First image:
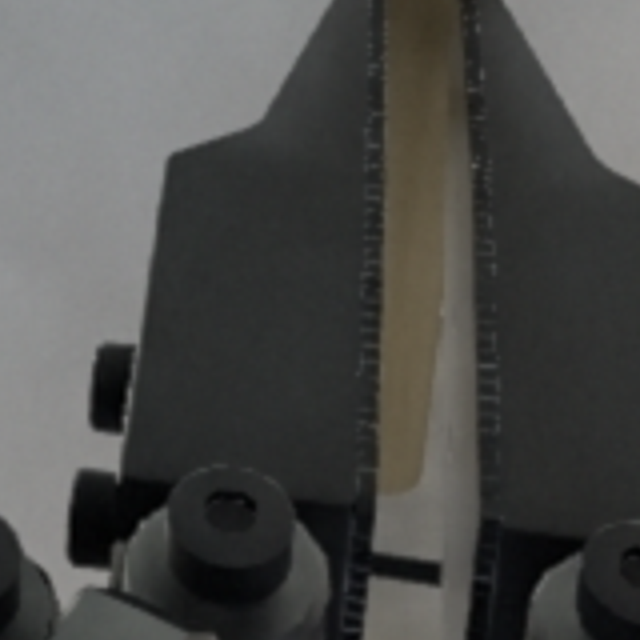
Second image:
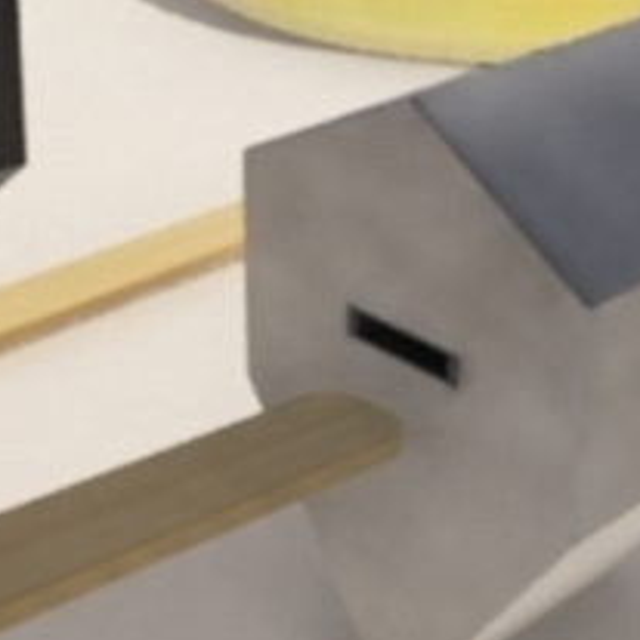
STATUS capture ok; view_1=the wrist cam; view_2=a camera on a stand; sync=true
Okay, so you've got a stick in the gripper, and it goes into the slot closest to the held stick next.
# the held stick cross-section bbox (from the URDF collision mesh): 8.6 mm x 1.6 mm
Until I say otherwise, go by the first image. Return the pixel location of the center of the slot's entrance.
[416, 570]
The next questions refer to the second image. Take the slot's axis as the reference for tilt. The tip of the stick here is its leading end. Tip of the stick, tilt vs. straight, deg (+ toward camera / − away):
-4°
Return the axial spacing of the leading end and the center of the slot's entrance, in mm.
7.7
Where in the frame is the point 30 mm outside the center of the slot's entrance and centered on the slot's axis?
[65, 504]
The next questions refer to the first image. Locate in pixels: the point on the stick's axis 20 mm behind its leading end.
[385, 305]
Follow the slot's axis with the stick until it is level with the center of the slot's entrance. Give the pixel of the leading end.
[357, 555]
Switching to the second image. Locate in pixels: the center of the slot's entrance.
[402, 345]
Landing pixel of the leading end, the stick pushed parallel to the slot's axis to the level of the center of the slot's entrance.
[450, 377]
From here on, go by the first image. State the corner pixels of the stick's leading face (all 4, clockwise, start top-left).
[317, 470], [415, 482], [415, 498], [317, 486]
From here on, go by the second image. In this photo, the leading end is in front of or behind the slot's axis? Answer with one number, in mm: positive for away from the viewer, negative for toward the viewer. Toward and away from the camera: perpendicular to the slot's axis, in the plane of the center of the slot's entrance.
-3.3
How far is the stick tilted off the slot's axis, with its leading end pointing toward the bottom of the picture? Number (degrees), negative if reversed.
3
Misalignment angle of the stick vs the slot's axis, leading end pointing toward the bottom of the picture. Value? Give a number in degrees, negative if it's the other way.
3
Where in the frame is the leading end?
[375, 415]
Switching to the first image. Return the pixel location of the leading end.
[366, 484]
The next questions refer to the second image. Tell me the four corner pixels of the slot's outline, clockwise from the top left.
[357, 309], [448, 354], [447, 382], [356, 336]
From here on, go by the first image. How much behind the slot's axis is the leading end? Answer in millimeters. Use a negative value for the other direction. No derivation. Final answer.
0.3
